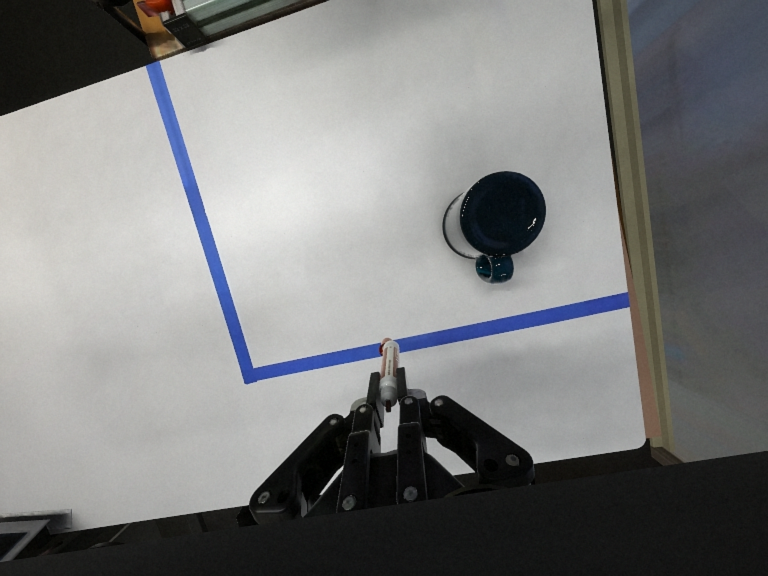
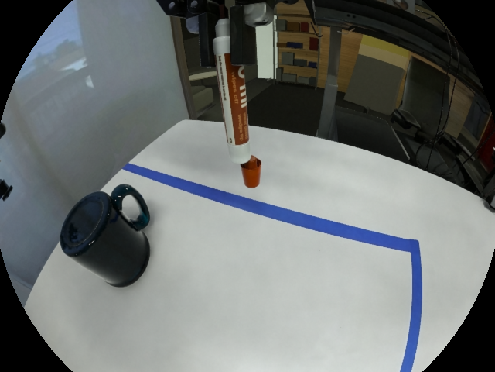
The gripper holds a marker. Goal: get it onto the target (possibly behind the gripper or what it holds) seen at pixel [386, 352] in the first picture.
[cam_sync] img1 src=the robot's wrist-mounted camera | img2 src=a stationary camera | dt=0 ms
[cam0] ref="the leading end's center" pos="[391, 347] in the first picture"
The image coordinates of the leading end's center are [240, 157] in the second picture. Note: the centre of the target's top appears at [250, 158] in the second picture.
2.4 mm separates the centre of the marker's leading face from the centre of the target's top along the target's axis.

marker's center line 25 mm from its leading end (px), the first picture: [390, 356]
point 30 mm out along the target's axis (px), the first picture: [384, 363]
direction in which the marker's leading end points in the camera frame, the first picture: [0.05, -0.13, 0.99]
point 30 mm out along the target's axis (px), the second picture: [248, 125]
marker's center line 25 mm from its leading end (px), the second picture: [237, 130]
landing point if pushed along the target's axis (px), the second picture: [240, 159]
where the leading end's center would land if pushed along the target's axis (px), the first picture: [391, 347]

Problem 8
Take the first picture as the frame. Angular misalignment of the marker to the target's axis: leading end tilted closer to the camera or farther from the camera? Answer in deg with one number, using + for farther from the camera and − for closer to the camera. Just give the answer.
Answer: 0

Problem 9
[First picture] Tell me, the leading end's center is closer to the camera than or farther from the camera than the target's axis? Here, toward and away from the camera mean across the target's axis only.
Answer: closer

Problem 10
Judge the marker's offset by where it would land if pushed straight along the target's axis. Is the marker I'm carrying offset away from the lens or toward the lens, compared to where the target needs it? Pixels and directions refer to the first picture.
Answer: It's offset toward the lens.

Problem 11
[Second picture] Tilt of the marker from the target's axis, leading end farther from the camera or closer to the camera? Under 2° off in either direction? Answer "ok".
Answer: ok

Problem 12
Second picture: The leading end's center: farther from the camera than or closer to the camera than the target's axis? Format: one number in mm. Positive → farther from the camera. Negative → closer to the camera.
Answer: -1
